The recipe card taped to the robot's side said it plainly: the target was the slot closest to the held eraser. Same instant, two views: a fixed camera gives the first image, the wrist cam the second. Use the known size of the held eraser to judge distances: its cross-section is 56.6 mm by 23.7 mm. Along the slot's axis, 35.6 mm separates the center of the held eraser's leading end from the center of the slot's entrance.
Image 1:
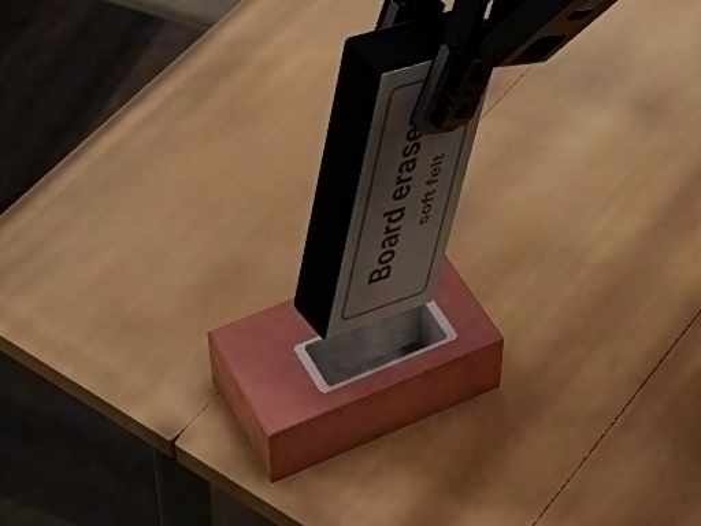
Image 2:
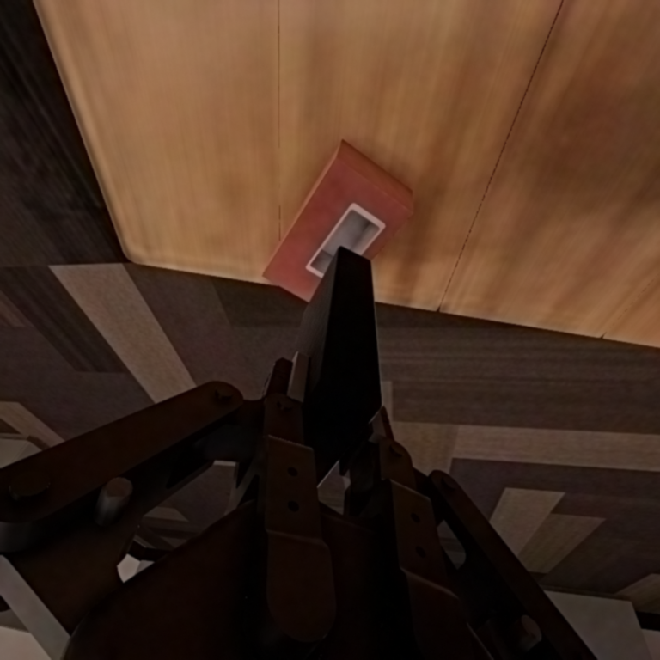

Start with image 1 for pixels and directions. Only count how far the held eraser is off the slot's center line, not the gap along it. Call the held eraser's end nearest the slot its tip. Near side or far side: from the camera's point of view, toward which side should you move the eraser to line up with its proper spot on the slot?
Far side
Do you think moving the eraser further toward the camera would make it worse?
Yes
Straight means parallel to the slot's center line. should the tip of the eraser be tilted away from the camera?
yes
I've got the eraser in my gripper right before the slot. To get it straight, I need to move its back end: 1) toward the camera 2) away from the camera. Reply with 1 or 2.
1
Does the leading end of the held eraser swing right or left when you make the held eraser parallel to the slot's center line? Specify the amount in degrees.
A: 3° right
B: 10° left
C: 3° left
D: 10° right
D
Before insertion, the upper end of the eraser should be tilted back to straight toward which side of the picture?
Left
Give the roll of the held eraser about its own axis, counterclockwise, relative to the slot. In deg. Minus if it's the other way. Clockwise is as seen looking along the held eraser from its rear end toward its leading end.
7
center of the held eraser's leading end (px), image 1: (363,304)
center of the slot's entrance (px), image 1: (375,342)
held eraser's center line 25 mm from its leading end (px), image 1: (373,259)
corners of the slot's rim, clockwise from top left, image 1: (303,346), (421,298), (448,337), (328,387)
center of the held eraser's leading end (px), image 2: (336,287)
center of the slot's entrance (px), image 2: (343,247)
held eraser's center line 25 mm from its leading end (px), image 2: (334,304)
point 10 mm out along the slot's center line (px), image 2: (341,255)
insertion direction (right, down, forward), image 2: [0.14, -0.69, 0.71]
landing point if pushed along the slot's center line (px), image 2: (342,258)
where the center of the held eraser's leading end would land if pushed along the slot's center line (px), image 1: (364,356)
